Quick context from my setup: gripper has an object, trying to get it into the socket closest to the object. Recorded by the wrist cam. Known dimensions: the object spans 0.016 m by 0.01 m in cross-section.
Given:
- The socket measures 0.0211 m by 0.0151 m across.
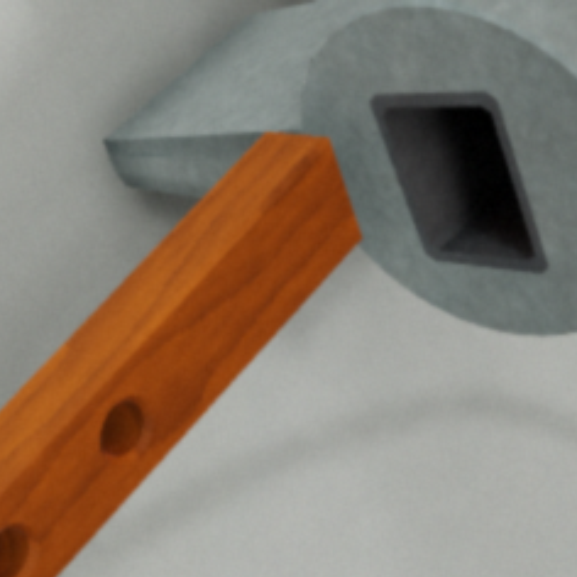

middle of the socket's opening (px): [457, 183]
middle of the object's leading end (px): [316, 183]
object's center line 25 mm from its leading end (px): [189, 320]
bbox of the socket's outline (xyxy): [379, 105, 537, 261]
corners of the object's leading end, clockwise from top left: [265, 127], [332, 133], [367, 238], [302, 227]
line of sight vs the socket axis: 52°
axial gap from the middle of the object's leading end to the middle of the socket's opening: 8.4 mm
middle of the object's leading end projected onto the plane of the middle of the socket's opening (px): [361, 142]
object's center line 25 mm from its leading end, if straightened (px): [177, 310]
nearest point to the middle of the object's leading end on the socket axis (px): [411, 227]
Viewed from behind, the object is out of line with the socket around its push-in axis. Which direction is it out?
Clockwise
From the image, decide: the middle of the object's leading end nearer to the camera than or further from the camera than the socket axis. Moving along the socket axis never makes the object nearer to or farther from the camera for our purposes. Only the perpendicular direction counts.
further
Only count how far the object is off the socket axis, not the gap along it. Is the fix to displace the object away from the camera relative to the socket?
No
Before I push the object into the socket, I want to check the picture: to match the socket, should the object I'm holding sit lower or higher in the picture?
lower
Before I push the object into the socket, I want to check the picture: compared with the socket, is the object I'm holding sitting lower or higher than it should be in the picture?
higher
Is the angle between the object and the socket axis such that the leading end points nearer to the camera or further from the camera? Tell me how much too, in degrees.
1° further
